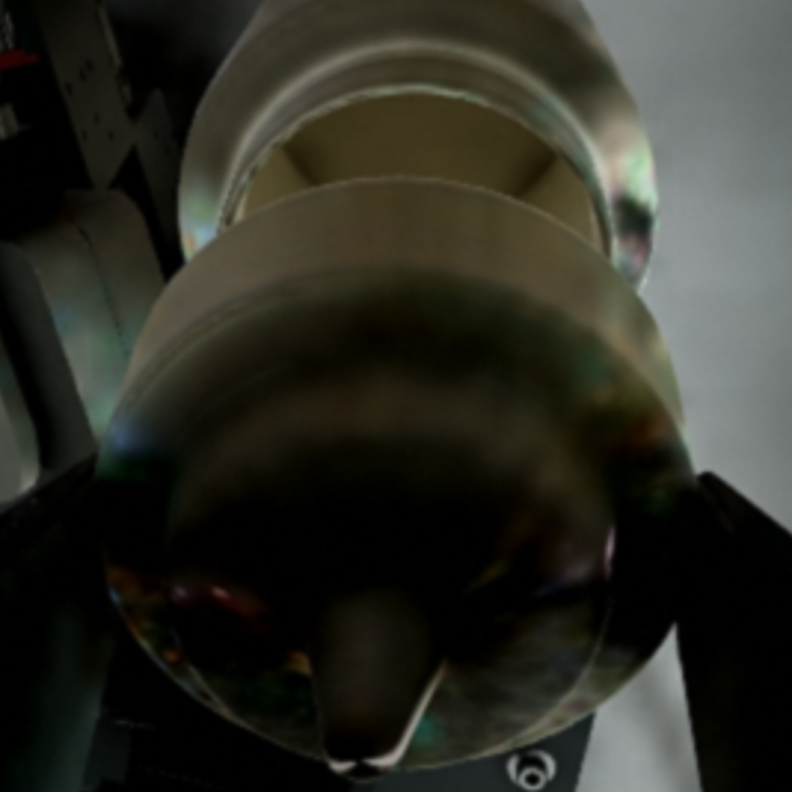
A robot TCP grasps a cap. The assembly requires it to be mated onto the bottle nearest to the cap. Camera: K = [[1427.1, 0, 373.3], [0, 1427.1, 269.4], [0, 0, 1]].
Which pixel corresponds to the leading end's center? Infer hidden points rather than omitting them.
x=401, y=425

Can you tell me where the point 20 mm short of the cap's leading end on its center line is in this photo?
x=393, y=541

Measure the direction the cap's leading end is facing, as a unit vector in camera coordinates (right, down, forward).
[0.05, -0.46, 0.89]

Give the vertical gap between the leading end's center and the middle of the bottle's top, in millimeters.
35

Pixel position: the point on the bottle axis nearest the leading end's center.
x=409, y=396

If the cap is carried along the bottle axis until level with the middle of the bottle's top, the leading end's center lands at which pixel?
x=407, y=305

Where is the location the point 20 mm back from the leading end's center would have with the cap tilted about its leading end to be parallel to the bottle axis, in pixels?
x=396, y=519

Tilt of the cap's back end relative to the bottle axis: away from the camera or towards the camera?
Away

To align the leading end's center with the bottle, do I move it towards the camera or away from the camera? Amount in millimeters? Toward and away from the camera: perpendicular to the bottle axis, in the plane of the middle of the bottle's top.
3 mm towards

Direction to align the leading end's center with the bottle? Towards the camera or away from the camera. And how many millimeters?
3 mm towards
